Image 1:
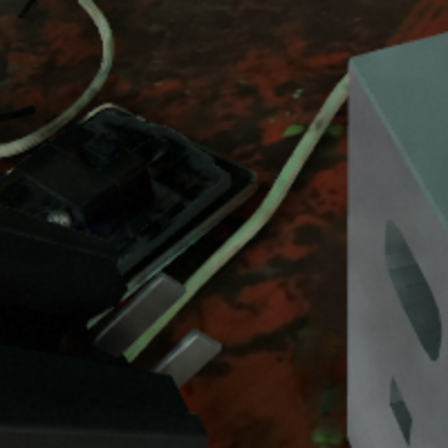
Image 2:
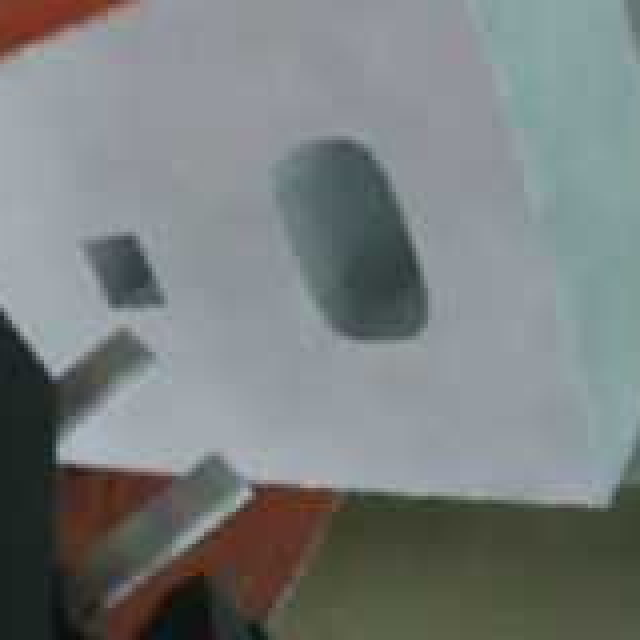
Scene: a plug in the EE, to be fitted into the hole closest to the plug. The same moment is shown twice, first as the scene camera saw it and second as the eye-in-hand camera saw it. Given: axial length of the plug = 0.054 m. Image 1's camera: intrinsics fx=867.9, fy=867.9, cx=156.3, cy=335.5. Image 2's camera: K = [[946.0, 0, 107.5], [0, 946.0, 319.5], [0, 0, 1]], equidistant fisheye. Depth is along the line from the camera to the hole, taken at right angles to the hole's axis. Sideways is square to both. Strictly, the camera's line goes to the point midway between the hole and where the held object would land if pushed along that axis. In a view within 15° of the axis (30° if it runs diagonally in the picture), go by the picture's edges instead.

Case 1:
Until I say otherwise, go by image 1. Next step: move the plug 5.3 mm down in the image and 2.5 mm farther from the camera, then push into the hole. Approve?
Not yet. Swing the plug's rear end 28 deg up in the image and 18 deg closer to the camera, pivoting on its leading end. Then make that move, and slide it straight in.
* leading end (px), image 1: (191, 308)
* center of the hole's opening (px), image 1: (411, 289)
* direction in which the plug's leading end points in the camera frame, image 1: [0.70, -0.66, -0.29]
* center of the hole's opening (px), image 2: (350, 245)
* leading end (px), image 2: (190, 410)
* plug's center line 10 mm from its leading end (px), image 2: (83, 494)
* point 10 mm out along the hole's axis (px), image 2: (301, 293)
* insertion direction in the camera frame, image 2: [0.63, -0.50, 0.59]
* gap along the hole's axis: 32.9 mm
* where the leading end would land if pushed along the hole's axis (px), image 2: (386, 216)
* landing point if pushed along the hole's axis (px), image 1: (407, 253)
